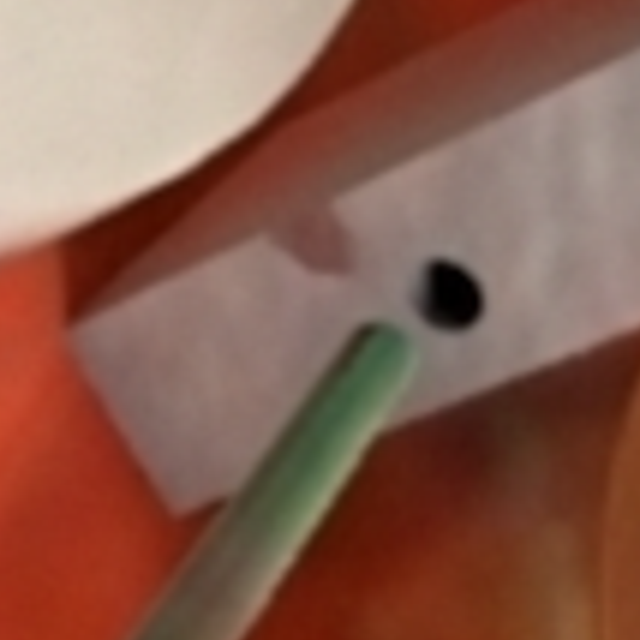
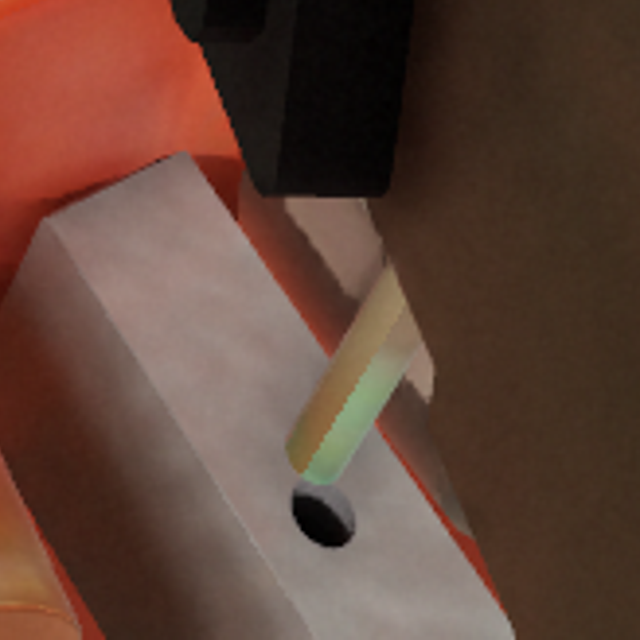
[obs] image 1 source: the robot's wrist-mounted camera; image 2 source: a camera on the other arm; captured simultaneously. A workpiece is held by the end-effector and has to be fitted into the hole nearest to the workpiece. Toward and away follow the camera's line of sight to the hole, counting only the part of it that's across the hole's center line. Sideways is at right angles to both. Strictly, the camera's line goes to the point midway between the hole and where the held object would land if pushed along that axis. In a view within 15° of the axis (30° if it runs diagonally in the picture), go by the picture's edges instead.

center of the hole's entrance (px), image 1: (446, 295)
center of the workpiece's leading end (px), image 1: (382, 350)
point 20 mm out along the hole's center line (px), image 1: (362, 400)
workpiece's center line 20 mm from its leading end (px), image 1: (298, 474)
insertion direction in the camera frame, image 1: [0.44, -0.28, 0.86]
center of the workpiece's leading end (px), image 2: (313, 454)
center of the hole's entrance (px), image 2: (323, 513)
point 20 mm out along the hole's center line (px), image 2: (370, 446)
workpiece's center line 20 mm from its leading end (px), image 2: (352, 389)
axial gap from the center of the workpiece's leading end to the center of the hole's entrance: 7.2 mm
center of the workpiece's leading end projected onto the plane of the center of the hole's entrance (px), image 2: (297, 478)
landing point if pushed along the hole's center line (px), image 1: (411, 314)

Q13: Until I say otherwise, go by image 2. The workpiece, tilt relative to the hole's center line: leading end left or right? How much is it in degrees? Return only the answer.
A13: 3 deg right

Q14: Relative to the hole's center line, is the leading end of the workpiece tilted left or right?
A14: right

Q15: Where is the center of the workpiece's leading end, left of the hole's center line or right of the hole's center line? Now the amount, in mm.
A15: 2.2 mm left

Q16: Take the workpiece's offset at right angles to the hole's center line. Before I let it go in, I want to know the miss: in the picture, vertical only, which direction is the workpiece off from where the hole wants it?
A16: Up

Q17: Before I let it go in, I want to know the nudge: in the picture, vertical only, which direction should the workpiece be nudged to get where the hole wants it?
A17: Down

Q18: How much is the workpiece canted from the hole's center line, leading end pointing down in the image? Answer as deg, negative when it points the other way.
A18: -2

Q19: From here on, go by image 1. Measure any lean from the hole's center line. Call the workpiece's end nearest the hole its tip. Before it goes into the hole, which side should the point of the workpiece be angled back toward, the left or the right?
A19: It should be angled back toward the right.
